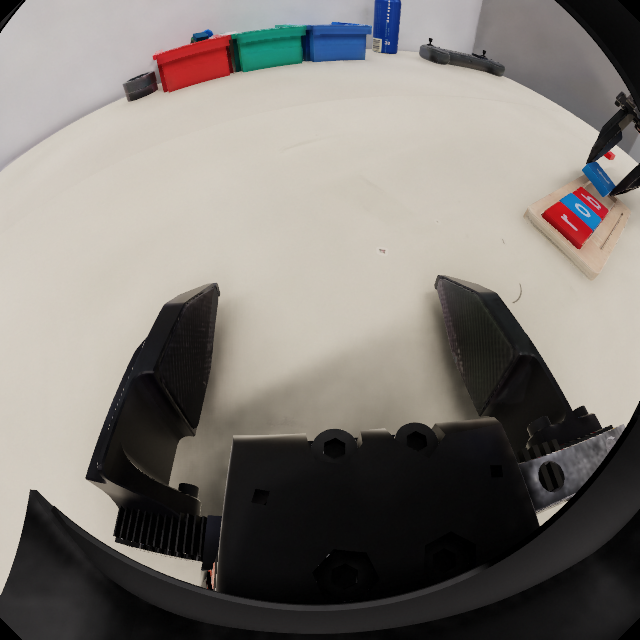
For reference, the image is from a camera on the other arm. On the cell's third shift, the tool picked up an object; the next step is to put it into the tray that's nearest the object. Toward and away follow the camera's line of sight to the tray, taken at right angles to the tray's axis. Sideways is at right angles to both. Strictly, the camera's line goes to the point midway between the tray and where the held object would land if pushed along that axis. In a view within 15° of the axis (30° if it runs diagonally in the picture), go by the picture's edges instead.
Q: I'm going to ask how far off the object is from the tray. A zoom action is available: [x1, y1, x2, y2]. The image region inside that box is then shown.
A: [540, 140, 640, 240]
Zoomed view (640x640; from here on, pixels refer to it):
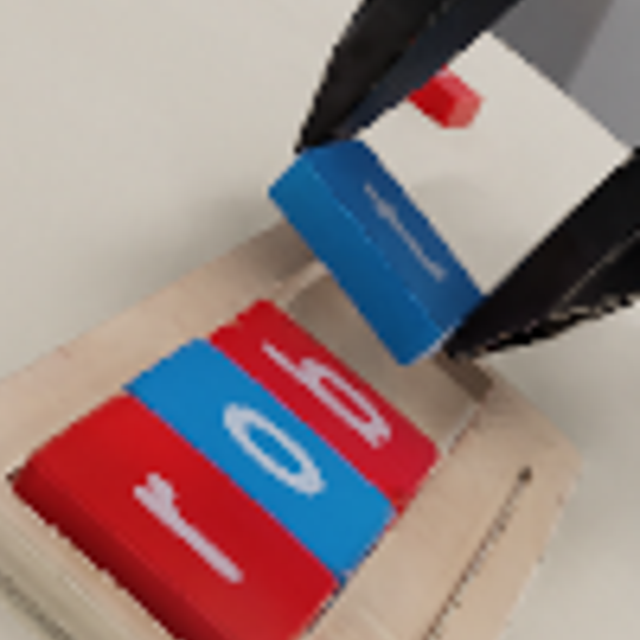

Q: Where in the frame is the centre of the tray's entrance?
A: [381, 349]

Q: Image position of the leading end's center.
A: [364, 266]

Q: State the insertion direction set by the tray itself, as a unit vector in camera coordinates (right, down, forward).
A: [0.02, 0.52, 0.85]

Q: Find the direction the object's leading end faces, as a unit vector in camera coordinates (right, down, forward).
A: [-0.06, 0.31, 0.95]

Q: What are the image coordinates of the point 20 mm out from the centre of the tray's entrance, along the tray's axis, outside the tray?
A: [442, 245]

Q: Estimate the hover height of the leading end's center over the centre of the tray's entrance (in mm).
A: 8

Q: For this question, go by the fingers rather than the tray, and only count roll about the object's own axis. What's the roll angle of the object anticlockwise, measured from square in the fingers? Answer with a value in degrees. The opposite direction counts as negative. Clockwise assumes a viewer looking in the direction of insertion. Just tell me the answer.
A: 4

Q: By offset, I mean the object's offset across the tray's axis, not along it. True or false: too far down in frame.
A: False

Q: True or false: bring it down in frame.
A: True

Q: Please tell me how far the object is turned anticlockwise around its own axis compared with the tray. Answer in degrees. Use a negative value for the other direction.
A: -5

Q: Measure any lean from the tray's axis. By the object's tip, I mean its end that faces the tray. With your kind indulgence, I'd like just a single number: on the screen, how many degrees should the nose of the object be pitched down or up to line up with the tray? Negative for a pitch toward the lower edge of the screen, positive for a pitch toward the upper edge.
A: -13°
